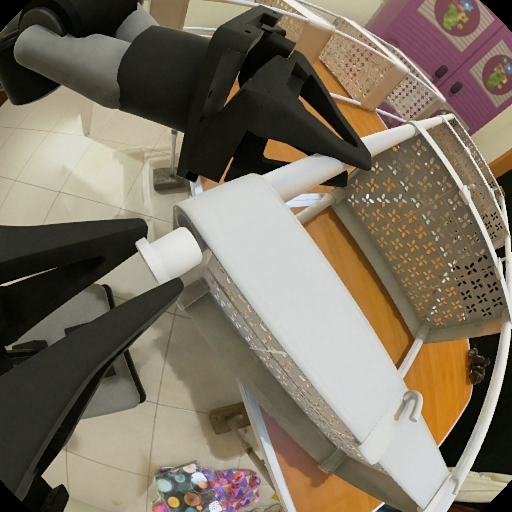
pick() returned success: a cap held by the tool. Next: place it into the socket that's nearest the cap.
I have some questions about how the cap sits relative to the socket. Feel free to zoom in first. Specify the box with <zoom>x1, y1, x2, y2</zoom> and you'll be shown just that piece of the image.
<zoom>140, 180, 260, 300</zoom>
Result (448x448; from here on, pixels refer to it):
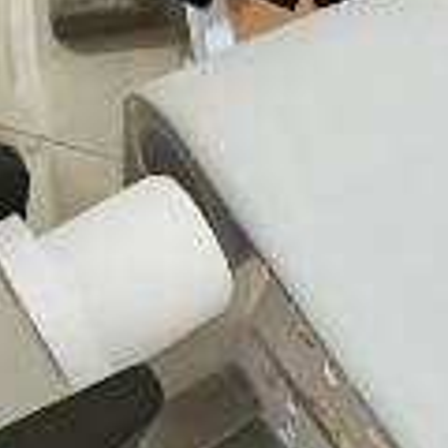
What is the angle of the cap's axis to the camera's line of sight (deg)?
77 deg
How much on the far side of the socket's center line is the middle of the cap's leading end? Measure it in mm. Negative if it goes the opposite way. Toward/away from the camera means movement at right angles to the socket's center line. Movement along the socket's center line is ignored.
-7.7
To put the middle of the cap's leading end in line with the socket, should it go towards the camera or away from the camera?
Away
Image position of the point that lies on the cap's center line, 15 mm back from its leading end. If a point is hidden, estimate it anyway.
[44, 328]
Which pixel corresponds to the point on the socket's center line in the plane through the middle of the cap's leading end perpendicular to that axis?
[153, 204]
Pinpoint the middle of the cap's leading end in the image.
[195, 237]
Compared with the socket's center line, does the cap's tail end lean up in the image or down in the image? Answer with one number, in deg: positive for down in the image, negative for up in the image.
0
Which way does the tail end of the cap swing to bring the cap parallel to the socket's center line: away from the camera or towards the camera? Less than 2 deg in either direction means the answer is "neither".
neither
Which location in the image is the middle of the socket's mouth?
[177, 191]
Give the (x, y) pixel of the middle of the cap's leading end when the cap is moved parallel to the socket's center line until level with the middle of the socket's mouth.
[220, 223]
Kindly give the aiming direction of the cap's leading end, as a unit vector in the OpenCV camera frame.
[0.75, -0.50, 0.42]
